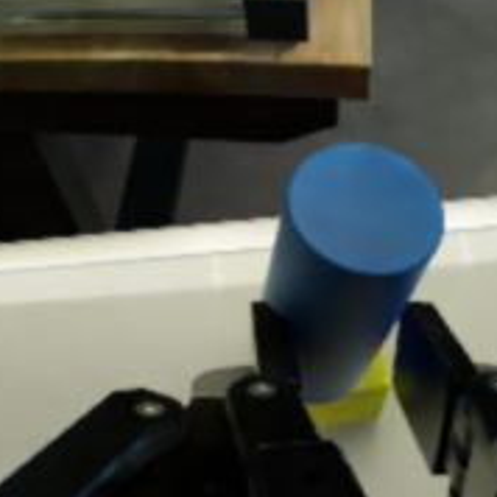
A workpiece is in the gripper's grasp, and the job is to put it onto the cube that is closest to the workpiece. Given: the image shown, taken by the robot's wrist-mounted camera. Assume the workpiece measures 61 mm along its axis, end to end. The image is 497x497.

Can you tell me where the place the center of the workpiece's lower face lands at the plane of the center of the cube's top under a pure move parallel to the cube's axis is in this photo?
(311, 357)
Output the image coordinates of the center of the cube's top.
(328, 344)
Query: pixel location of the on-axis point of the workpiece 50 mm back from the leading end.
(358, 238)
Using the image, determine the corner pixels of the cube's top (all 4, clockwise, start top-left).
(266, 302), (371, 287), (392, 386), (281, 404)
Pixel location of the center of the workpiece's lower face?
(311, 348)
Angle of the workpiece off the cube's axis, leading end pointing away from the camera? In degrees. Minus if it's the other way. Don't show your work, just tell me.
-4
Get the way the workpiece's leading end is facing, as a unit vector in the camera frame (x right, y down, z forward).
[-0.06, 0.55, 0.83]
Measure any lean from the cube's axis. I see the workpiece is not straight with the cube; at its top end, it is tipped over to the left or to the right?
It is tipped to the right.
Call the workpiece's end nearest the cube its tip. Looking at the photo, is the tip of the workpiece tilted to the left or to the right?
To the left.
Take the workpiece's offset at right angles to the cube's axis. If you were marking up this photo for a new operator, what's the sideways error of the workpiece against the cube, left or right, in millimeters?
Left, 4 mm
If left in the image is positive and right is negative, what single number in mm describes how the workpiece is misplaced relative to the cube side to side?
+4 mm
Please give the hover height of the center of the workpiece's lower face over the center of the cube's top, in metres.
0.006 m
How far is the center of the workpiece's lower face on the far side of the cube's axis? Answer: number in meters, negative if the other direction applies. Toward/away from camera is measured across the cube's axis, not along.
-0.004
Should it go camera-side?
No.
